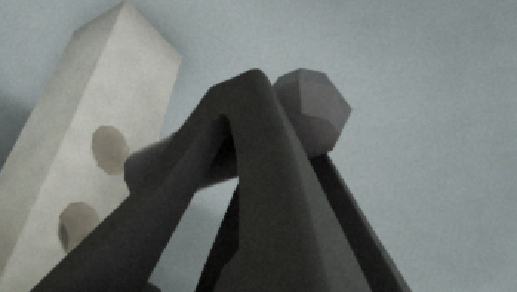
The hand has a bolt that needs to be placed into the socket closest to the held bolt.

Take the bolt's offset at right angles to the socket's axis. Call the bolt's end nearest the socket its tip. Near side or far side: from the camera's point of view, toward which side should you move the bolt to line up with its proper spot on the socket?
Far side
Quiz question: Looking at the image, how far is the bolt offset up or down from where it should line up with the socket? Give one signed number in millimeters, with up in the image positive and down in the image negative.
+8.5 mm
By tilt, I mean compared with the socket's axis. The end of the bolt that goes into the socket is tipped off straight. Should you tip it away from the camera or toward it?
away
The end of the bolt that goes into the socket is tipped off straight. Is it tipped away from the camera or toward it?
toward
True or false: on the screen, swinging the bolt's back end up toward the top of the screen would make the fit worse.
True
